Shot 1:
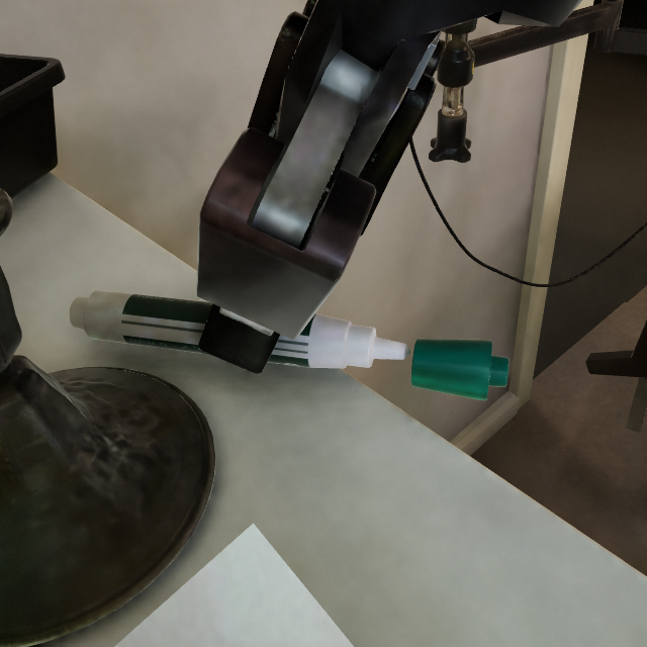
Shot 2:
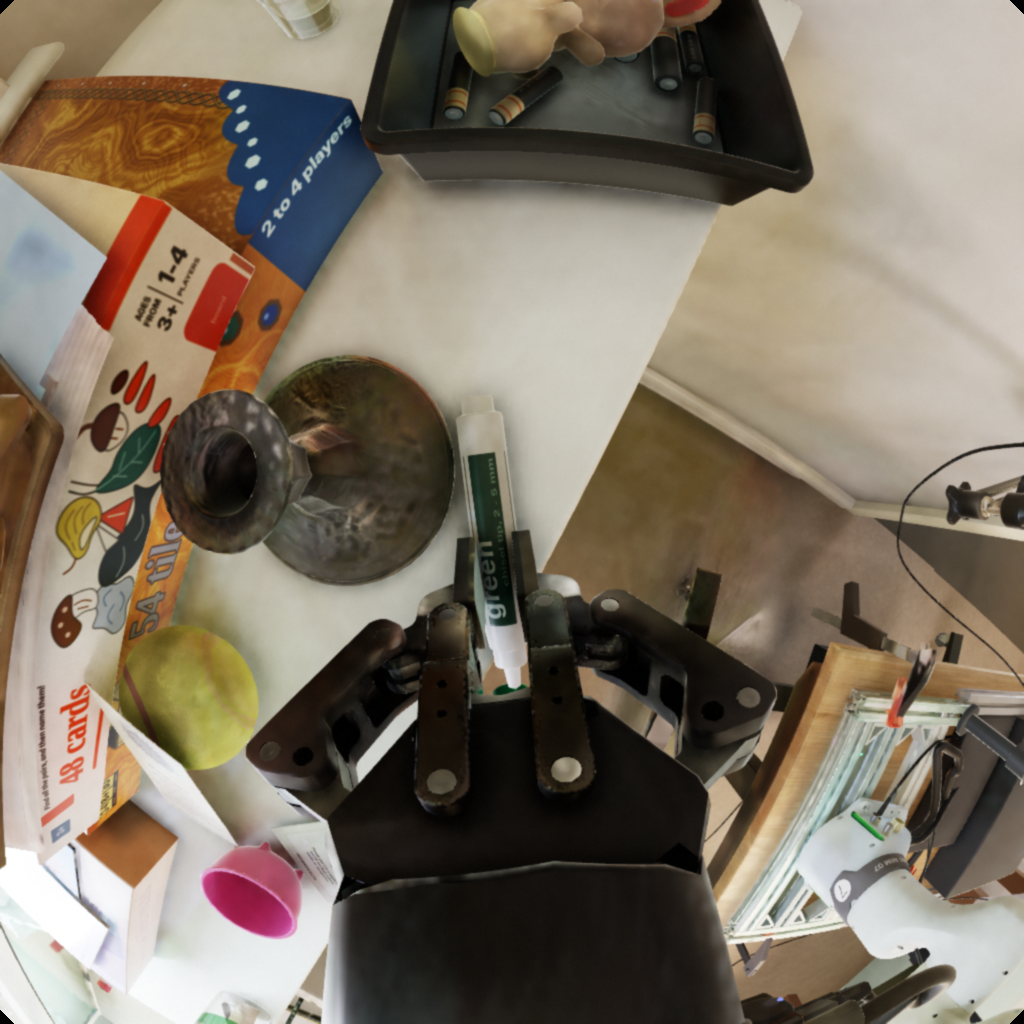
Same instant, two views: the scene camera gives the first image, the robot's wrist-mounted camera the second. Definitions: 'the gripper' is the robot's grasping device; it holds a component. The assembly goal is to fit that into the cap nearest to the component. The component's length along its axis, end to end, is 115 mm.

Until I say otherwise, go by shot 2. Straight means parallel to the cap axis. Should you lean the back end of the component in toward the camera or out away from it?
away
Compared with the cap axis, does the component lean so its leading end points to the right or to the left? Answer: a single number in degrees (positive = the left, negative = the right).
0
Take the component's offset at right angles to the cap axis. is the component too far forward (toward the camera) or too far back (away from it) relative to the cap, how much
too far forward, 2.4 mm
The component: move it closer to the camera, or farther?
Farther
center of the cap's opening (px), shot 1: (414, 362)
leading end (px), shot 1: (411, 352)
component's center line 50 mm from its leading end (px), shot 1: (258, 333)
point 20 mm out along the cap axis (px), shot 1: (351, 355)
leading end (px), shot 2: (515, 689)
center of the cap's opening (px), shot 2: (510, 690)
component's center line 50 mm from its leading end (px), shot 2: (499, 570)
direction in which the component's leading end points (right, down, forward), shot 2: [0.12, 0.99, 0.11]
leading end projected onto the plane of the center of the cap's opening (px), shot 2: (515, 692)
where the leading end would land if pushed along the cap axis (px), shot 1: (415, 352)
